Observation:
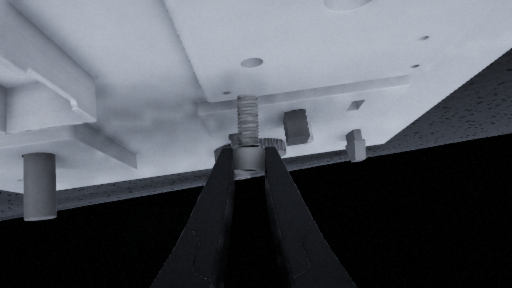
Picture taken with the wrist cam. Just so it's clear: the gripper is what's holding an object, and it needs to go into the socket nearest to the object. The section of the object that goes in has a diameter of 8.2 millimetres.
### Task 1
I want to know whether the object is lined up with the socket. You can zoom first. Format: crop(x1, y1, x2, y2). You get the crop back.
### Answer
crop(140, 0, 300, 160)
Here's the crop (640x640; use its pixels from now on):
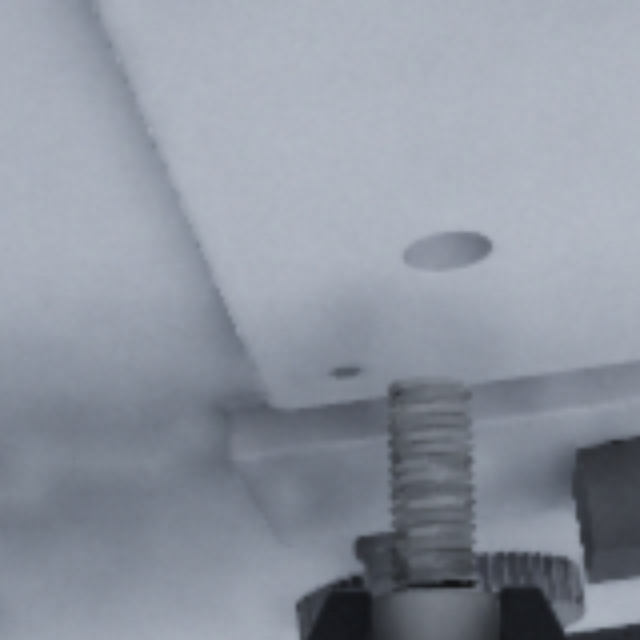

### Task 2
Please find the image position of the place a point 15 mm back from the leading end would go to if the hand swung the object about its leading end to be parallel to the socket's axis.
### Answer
(451, 537)

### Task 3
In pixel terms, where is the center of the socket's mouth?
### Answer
(447, 253)

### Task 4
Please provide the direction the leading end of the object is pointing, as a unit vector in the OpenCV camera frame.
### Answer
[-0.03, -0.99, 0.13]

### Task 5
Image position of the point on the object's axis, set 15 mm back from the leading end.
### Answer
(433, 542)

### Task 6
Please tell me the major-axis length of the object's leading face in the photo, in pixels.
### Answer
85

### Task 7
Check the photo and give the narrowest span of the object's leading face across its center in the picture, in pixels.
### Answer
21

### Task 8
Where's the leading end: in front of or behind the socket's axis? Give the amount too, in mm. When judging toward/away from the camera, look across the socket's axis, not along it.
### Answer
3.2 mm in front

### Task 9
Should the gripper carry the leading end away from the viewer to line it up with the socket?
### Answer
Yes

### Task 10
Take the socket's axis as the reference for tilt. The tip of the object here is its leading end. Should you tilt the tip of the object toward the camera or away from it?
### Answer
away

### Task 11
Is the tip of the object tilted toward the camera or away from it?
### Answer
toward

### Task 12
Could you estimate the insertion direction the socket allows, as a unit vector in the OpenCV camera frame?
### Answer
[-0.14, -0.96, 0.22]

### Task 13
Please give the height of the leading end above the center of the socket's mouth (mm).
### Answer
14.9

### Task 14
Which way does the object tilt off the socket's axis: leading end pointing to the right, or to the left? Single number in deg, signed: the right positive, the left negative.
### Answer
7

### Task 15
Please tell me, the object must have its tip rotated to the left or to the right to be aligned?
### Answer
To the left.

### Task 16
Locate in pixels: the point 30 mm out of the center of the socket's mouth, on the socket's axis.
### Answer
(490, 541)

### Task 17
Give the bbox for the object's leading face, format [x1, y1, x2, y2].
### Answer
[386, 376, 472, 398]

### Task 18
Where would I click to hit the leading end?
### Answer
(429, 387)
